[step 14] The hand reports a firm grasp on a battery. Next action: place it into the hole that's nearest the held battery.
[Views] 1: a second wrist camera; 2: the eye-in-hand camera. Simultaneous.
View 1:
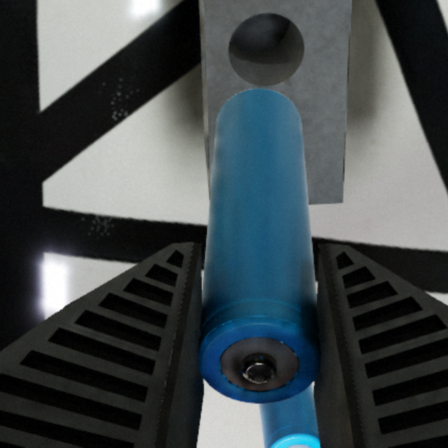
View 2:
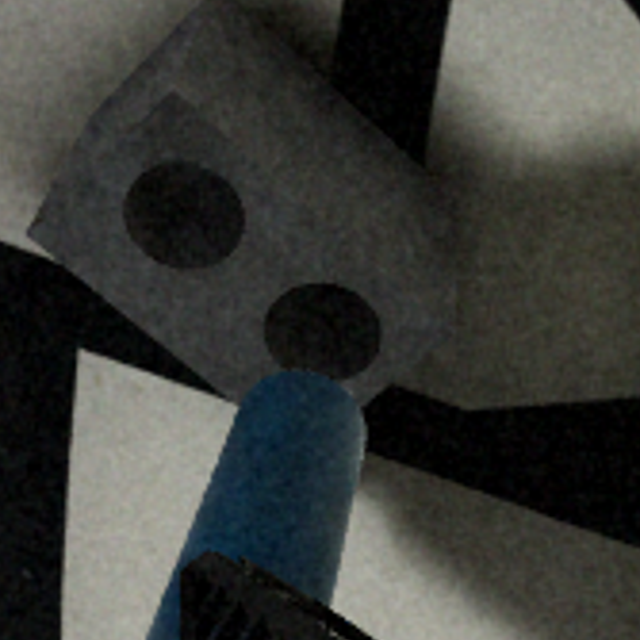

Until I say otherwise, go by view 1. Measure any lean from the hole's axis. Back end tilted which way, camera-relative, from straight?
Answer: Away from the camera.
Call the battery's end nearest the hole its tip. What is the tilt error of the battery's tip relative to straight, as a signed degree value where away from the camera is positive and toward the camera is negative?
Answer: -6.5°
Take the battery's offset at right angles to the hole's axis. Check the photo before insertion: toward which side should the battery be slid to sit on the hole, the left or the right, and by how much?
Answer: The right, 6.5 mm
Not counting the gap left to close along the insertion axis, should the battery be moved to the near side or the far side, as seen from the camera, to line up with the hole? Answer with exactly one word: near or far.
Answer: near
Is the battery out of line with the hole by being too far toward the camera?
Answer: No
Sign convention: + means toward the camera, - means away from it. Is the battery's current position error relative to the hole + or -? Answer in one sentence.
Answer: The error is -.
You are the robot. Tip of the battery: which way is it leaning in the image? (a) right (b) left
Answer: a
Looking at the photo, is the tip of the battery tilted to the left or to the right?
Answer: To the right.
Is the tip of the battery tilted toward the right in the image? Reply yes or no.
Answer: yes
